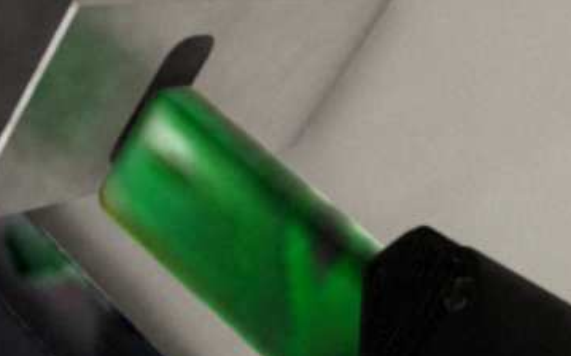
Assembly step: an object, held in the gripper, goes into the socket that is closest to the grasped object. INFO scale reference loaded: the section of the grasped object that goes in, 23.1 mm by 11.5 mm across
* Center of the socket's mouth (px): (161, 100)
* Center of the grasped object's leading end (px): (137, 138)
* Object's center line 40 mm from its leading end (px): (332, 316)
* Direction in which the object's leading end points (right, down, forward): [-0.72, -0.65, 0.25]
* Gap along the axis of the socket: 2 mm
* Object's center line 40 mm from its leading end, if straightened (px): (335, 316)
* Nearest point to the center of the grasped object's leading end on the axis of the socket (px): (170, 108)
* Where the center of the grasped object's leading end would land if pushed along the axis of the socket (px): (128, 131)
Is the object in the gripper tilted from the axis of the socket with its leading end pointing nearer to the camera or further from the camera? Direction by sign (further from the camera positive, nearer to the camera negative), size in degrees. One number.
2
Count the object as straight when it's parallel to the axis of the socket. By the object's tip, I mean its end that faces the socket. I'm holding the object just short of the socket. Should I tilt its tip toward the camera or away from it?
Toward the camera.
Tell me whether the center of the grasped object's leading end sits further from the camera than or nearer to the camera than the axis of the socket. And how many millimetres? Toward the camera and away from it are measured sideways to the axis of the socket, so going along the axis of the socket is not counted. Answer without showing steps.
Nearer, 2 mm
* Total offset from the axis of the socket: 7 mm
